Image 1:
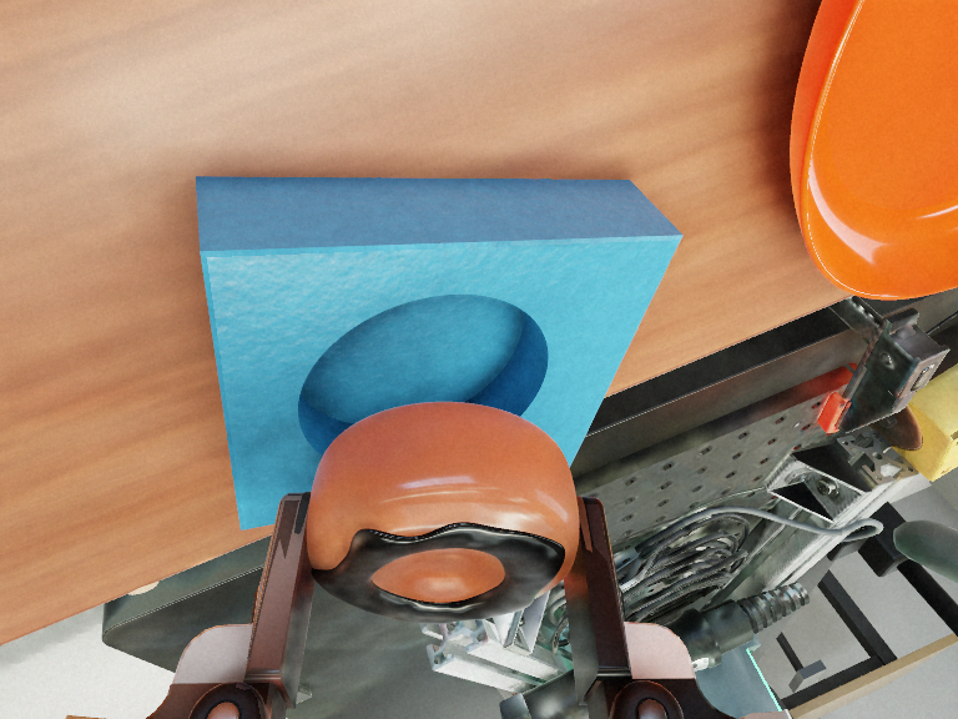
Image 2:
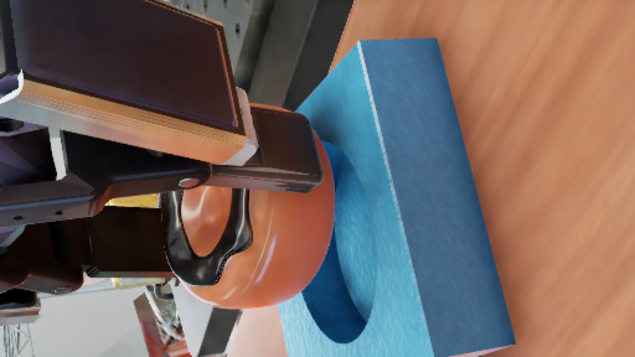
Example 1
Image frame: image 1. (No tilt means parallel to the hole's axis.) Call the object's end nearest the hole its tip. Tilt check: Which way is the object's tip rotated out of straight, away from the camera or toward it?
The tip is rotated 4° away from the camera.

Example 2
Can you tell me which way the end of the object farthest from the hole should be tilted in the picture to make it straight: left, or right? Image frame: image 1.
Right

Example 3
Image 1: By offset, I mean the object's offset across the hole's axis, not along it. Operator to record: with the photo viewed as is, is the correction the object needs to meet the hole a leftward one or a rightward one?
Rightward

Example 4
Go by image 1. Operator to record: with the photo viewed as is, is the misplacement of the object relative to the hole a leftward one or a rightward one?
Leftward

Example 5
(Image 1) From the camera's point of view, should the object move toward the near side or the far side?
Toward the near side.

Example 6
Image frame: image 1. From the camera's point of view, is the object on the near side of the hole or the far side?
The far side.
